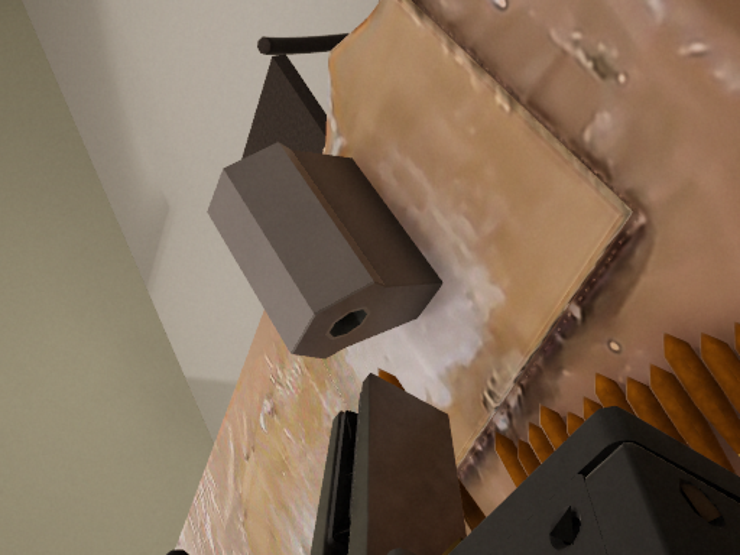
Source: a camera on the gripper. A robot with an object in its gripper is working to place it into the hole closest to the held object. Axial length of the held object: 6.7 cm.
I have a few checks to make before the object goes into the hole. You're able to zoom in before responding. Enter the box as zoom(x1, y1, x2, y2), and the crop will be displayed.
zoom(260, 270, 410, 420)
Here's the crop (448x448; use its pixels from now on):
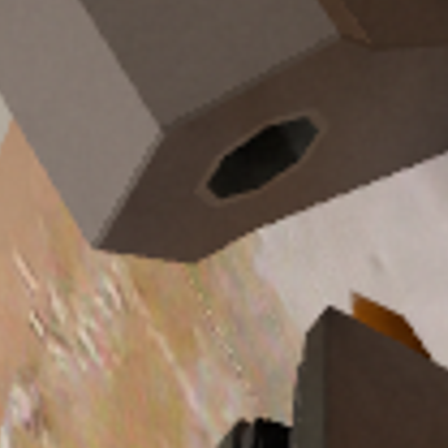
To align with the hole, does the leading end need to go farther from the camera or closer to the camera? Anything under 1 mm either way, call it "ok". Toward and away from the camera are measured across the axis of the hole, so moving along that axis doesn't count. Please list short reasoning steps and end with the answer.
Leading end at (350, 290), hole at (262, 158)
Gap along the axis ≈ 14.8 mm
Pushed straight in, it lands at (271, 168)
Its miss has a component of 13.0 px farther from the camera
Scale that way ≈ 3.89 px/mm
Offset = 13.0 / 3.89 = 3.3 mm
So: closer
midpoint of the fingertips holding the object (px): (388, 446)
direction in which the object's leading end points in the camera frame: [-0.53, -0.79, 0.32]
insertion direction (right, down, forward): [-0.52, -0.75, 0.41]
